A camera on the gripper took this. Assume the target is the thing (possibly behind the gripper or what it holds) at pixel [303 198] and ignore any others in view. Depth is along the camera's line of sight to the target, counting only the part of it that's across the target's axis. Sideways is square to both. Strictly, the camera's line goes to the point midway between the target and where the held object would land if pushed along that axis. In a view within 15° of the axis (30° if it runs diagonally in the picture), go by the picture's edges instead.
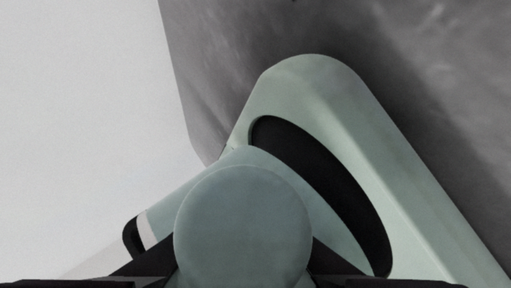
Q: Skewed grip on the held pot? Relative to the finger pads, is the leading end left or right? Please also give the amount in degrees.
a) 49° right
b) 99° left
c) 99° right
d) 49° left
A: a
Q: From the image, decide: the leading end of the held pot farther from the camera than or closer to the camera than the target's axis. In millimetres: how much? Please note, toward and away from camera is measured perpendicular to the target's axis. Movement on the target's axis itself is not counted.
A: Hard to tell from this view: probably between 5.0 mm farther and 15.0 mm farther. A closer look or another angle would help.
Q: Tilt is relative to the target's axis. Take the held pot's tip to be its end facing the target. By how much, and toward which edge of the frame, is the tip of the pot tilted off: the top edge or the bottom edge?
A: 4° toward the top edge
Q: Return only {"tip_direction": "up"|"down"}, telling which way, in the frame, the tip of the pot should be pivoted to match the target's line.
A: {"tip_direction": "down"}
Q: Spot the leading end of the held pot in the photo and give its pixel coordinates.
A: x=291, y=219
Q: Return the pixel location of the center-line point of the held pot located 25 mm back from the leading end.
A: x=270, y=239
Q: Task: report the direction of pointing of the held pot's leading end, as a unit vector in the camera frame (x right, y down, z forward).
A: [0.75, -0.56, 0.36]
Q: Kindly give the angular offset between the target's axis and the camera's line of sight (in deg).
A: 68
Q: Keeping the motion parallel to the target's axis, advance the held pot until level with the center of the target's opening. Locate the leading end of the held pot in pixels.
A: x=305, y=208
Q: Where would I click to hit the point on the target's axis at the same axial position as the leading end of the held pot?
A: x=289, y=209
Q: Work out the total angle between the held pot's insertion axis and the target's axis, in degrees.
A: 4
